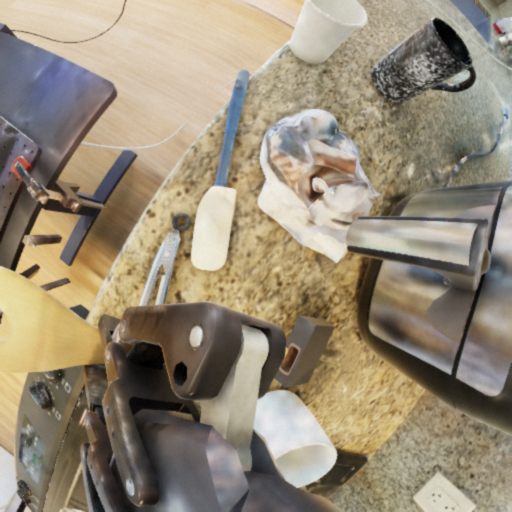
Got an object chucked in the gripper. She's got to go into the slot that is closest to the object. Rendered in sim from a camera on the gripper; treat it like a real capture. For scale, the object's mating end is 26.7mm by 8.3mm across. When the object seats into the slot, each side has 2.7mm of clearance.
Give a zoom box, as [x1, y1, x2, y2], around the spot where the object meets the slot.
[240, 310, 340, 410]
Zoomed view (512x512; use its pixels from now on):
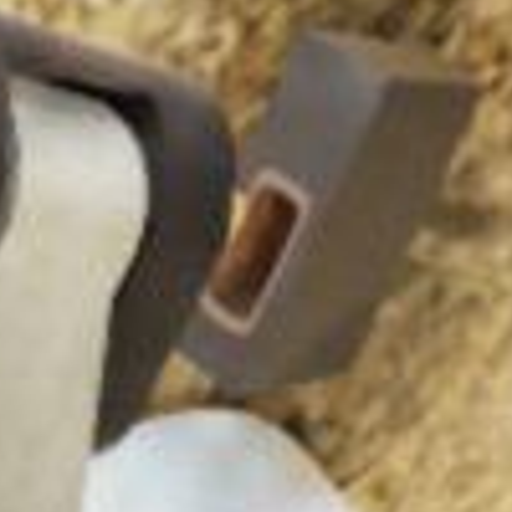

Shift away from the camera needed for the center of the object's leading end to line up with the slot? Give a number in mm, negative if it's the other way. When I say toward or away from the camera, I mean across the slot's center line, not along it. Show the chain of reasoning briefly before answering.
Leading end at (216, 241), slot at (253, 253)
Gap along the axis ≈ 17.2 mm
Pushed straight in, it lands at (262, 238)
Its miss has a component of 9.9 px toward the camera
Scale that way ≈ 3.57 px/mm
Offset = 9.9 / 3.57 = 2.8 mm
Answer: 2.8

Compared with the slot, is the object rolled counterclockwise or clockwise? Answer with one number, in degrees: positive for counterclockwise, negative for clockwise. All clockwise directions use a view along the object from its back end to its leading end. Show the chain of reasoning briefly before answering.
Across its leading end, its midline runs from (193, 286) to (239, 195)
Matched to the slot, that would run from (192, 286) to (239, 195)
So it's rolled about 0°
Answer: 0

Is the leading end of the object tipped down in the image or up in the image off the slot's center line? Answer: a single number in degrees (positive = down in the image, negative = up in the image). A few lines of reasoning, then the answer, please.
Leading end at (216, 241)
10 mm back along its center line: (191, 242)
If it were straight, that would be at (187, 243)
The difference has a component of 0.6 px up in the image
At about 4.64 px/mm, that's 0.6 / 4.64 = 0.1 mm
Its back end leans asin(0.1 / 10) = 1° that way, so its leading end points down in the image
Answer: 1

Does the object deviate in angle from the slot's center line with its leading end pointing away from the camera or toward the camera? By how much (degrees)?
6° away

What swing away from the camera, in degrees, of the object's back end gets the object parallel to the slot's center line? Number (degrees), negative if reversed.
6

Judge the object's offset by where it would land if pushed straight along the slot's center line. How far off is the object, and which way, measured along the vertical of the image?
3.3 mm toward the top

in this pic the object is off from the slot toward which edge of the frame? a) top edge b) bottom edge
a
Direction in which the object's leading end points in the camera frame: [0.61, 0.30, 0.73]
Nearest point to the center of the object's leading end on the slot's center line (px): (207, 257)
